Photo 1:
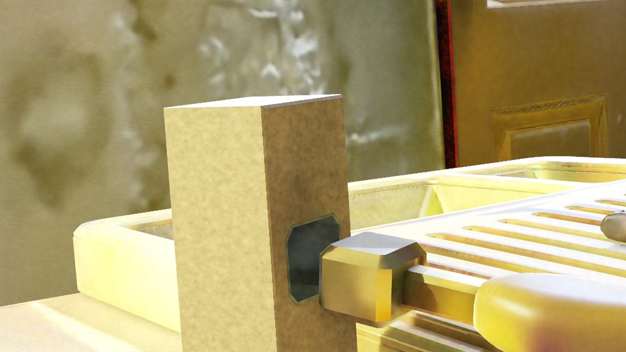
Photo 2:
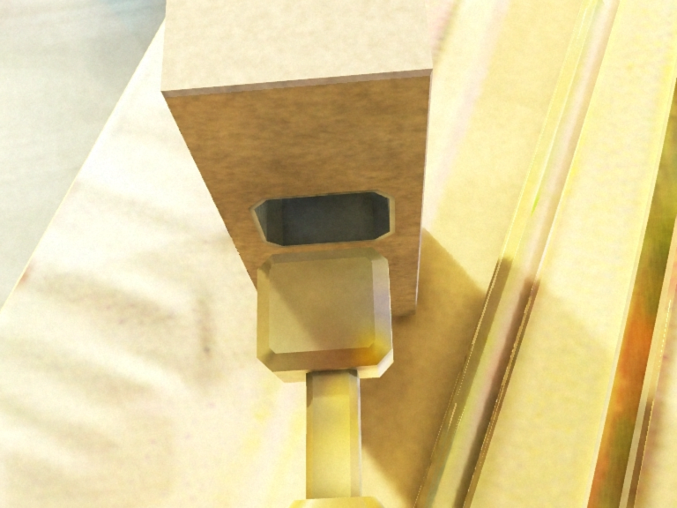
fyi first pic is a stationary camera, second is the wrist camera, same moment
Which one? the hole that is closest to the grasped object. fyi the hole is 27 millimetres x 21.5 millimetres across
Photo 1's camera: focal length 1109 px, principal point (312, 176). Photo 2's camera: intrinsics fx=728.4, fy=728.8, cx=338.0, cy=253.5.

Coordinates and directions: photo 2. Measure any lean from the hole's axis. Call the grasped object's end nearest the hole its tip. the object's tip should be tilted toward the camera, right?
no
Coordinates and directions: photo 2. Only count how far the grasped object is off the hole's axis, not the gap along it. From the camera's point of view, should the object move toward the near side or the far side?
Toward the near side.
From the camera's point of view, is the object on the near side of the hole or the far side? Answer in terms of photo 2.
The far side.
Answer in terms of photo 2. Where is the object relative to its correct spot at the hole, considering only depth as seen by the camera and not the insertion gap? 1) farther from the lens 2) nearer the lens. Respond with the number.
1
